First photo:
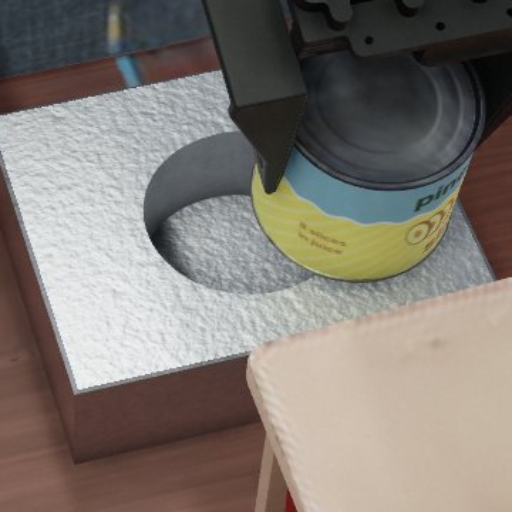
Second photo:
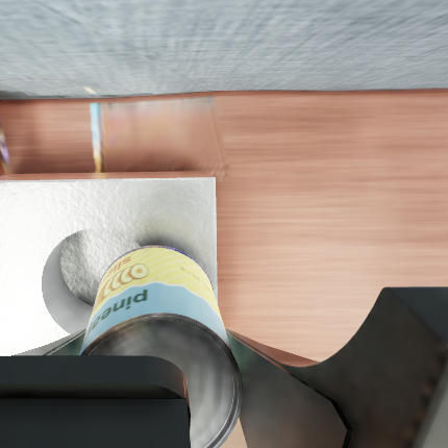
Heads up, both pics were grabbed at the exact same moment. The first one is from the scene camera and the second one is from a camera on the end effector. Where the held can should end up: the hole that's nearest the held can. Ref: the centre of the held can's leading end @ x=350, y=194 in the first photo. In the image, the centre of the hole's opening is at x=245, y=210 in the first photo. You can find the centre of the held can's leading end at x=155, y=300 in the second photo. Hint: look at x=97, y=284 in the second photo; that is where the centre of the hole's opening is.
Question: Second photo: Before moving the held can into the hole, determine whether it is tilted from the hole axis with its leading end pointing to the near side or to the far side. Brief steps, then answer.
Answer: If it were straight, the held can would be seen about 28° from end-on
It's seen about 35° from end-on
Its tail end leans 35 - 28 = 7° to the far side, so its leading end points to the near side
So: Near side

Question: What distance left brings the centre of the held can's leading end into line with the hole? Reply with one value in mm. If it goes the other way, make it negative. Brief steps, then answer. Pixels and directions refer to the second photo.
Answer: Leading end at x=155, y=300, hole at x=97, y=284
Gap along the axis ≈ 5.1 mm
Pushed straight in, it lands at x=155, y=295
Its miss has a component of 58.8 px right
Scale that way ≈ 1.76 px/mm
Offset = 58.8 / 1.76 = 33.4 mm
So: 33.4
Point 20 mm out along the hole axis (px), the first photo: x=249, y=171
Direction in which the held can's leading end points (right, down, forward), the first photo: [-0.03, 0.46, 0.89]
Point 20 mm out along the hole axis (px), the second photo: x=89, y=303
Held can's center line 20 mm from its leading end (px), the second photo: x=155, y=327
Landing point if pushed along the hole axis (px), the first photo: x=349, y=204

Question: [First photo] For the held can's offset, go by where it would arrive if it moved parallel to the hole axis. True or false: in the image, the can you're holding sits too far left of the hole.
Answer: False

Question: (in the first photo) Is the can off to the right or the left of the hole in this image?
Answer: The right
